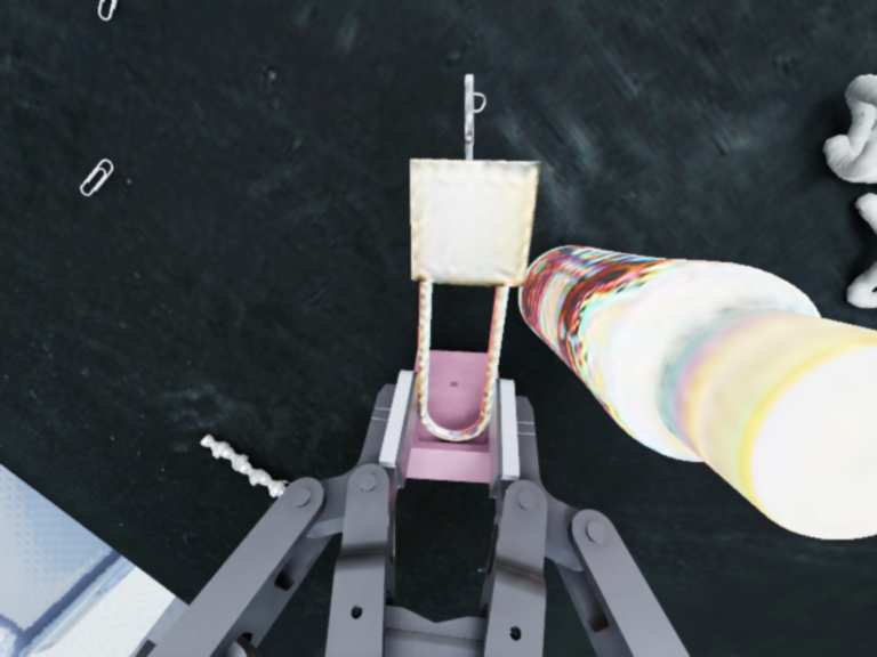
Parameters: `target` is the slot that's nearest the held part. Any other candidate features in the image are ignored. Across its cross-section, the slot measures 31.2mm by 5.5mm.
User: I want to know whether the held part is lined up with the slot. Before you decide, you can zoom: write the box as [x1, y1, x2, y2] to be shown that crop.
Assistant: [240, 130, 630, 520]
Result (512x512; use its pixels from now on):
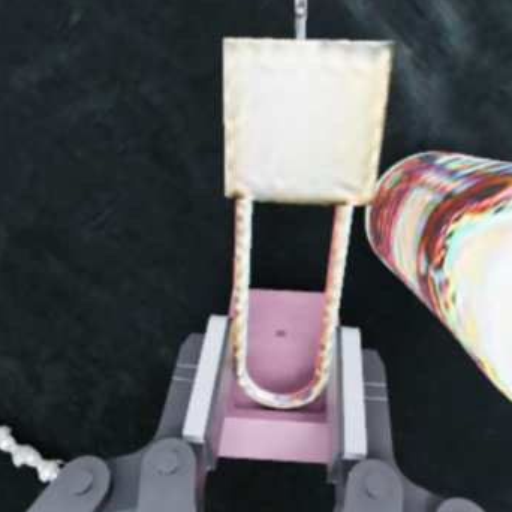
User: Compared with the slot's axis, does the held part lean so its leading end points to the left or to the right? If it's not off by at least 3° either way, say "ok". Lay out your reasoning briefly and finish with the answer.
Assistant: Leading end at (278, 405)
50 mm back along its center line: (284, 266)
If it were straight, that would be at (287, 275)
The difference has a component of 3.0 px to the left
At about 3.72 px/mm, that's 3.0 / 3.72 = 0.8 mm
Its tail end leans asin(0.8 / 50) = 1° that way, so its leading end points to the right
Answer: ok
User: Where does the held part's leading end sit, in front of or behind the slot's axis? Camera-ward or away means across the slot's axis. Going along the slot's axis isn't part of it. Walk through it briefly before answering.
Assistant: Leading end at (278, 405), slot at (278, 404)
Gap along the axis ≈ 5.0 mm
Pushed straight in, it lands at (277, 416)
Its miss has a component of 11.8 px toward the viewer
Scale that way ≈ 2.39 px/mm
Offset = 11.8 / 2.39 = 4.9 mm
Answer: in front
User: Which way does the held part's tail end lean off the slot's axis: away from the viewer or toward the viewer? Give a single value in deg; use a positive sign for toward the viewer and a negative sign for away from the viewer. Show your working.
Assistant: If it were straight, the held part would be seen about 42° from end-on
It's seen about 47° from end-on
Its tail end leans 47 - 42 = 5° away from the viewer, so its leading end points toward the viewer
Answer: -5
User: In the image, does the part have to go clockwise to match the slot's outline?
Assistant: No.
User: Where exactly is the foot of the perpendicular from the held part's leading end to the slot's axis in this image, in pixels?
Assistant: (279, 394)
